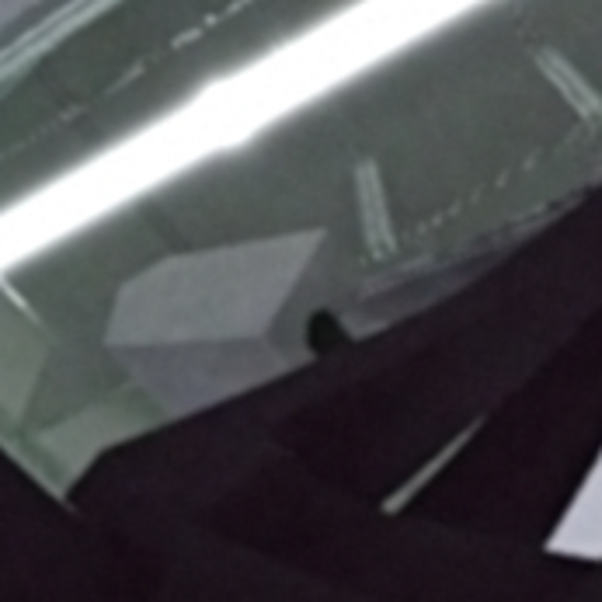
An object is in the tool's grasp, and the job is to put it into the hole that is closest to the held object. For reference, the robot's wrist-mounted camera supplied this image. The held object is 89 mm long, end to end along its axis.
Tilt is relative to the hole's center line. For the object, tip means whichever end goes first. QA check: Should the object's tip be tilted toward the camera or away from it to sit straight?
The tip should be tilted 15° away from the camera.
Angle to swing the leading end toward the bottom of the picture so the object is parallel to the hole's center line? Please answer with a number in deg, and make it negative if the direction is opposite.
-13
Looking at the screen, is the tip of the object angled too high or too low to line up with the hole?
Too low
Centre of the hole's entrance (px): [332, 344]
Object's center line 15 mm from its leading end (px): [434, 280]
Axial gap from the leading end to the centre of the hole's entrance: 3 mm
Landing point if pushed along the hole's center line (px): [324, 318]
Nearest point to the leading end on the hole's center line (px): [348, 342]
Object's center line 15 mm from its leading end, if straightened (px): [426, 305]
